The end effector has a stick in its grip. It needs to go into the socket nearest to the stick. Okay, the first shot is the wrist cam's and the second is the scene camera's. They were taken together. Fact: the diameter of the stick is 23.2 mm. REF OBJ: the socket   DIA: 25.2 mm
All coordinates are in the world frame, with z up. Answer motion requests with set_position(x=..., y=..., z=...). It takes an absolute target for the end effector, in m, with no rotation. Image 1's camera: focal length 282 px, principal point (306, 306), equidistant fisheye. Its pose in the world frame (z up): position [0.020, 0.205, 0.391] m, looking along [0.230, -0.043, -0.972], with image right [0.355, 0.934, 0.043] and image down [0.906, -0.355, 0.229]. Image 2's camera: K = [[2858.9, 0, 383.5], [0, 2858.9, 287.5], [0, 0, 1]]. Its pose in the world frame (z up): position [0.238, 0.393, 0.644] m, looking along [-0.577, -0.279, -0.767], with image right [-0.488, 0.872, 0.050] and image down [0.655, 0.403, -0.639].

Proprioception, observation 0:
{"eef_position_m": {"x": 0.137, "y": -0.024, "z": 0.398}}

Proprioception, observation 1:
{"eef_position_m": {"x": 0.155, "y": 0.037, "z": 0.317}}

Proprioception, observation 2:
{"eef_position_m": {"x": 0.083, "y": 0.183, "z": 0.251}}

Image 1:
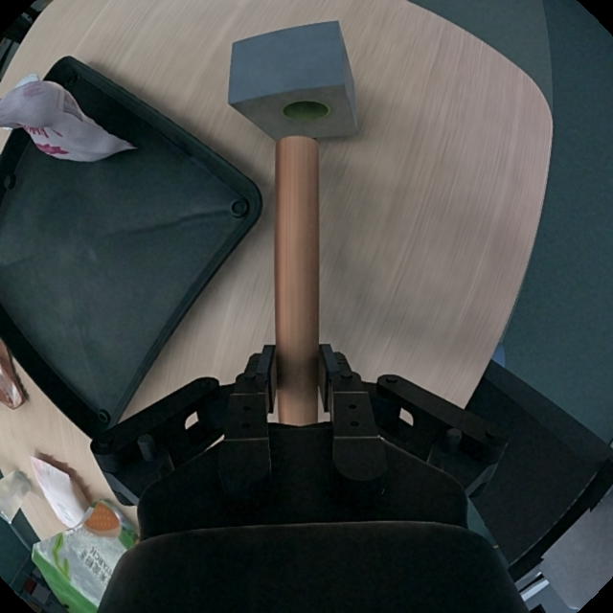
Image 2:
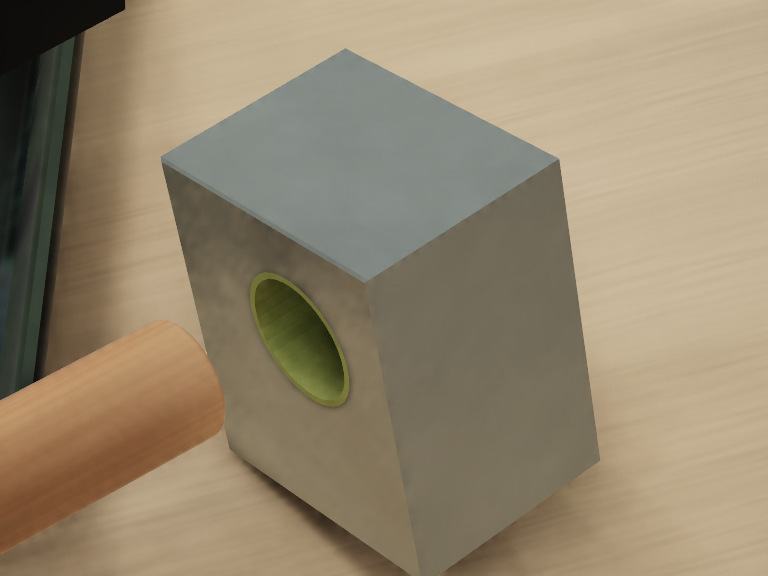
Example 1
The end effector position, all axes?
{"x": 0.083, "y": 0.183, "z": 0.251}

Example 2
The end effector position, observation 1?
{"x": 0.155, "y": 0.037, "z": 0.317}
